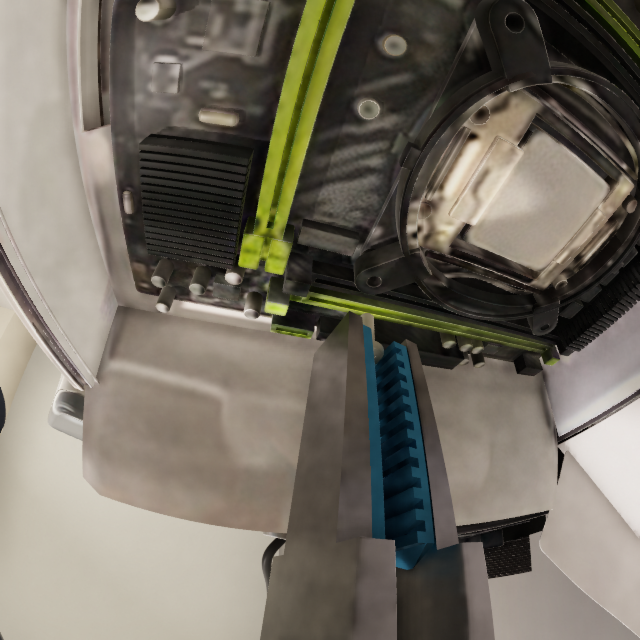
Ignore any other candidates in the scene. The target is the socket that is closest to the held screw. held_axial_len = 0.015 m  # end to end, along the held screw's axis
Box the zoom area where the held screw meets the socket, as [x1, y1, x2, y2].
[310, 240, 410, 340]
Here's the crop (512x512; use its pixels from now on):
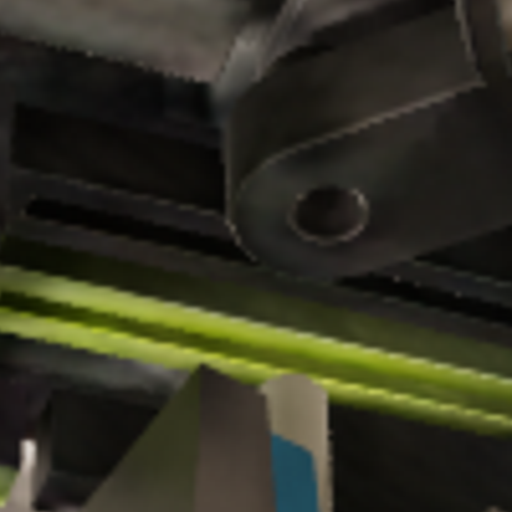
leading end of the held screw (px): (290, 395)
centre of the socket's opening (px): (329, 215)
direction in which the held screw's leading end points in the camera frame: [0.09, -0.69, 0.72]
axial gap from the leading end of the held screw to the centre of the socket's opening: 1.3 cm
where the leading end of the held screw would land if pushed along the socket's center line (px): (276, 225)

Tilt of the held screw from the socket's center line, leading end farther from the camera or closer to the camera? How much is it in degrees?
farther, 9°

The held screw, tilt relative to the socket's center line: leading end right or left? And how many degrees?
right, 2°
